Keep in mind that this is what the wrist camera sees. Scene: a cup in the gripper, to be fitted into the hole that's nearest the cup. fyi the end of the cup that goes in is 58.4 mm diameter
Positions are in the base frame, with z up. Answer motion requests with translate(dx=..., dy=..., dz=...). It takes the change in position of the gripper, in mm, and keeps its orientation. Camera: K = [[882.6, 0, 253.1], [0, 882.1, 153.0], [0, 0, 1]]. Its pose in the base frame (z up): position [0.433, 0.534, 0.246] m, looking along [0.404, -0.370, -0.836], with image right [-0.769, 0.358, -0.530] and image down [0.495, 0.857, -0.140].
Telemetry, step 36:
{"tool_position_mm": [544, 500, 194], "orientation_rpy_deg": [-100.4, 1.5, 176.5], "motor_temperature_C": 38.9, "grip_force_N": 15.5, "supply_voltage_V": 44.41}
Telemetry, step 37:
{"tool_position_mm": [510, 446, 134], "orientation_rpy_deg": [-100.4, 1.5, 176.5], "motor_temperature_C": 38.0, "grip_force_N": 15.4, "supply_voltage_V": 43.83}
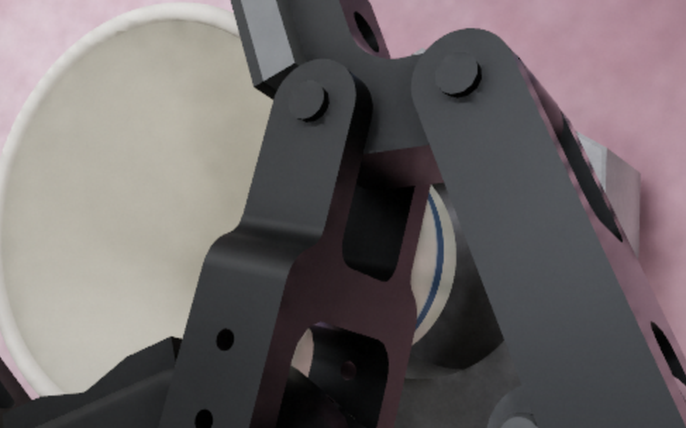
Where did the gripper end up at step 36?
[544, 500, 194]
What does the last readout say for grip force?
15.4 N
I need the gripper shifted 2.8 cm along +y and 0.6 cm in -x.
translate(dx=-6, dy=28, dz=0)
